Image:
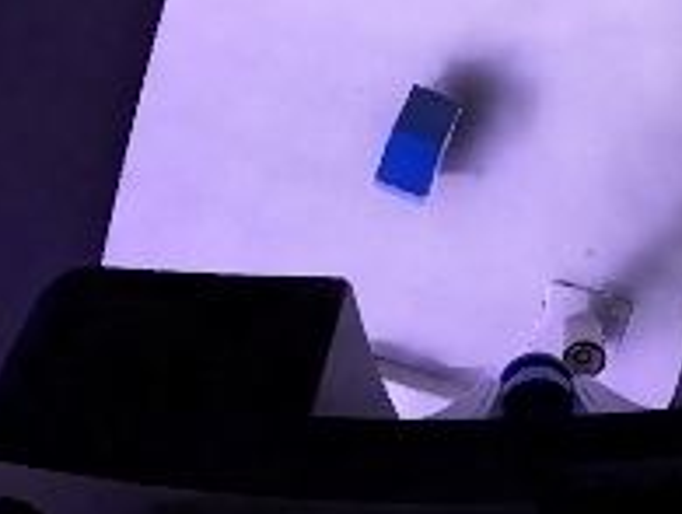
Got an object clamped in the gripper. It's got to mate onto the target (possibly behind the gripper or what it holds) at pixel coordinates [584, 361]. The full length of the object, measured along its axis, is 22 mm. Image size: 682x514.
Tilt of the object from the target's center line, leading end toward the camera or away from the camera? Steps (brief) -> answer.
Leading end at [537, 388]
10 mm back along its center line: [538, 406]
If it were straight, that would be at [537, 413]
The difference has a component of 6.5 px toward the camera
At about 4.94 px/mm, that's 6.5 / 4.94 = 1.3 mm
Its rear end leans asin(1.3 / 10) = 7° that way, so its leading end points away from the camera
So: away
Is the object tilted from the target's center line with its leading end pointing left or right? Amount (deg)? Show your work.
Leading end at [537, 388]
10 mm back along its center line: [538, 406]
If it were straight, that would be at [537, 413]
The difference has a component of 1.7 px right
At about 5.86 px/mm, that's 1.7 / 5.86 = 0.3 mm
Its rear end leans asin(0.3 / 10) = 2° that way, so its leading end points left
So: left, 2°
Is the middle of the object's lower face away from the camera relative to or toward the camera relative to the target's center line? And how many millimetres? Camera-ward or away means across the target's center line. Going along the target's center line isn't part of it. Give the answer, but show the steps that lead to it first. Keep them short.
Leading end at [537, 388], target at [584, 361]
Gap along the axis ≈ 7.0 mm
Pushed straight on, it lands at [537, 372]
Its miss has a component of 8.4 px away from the camera
Scale that way ≈ 4.64 px/mm
Offset = 8.4 / 4.64 = 1.8 mm
So: away, 1.8 mm
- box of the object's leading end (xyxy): [497, 351, 578, 424]
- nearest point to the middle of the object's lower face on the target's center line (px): [586, 377]
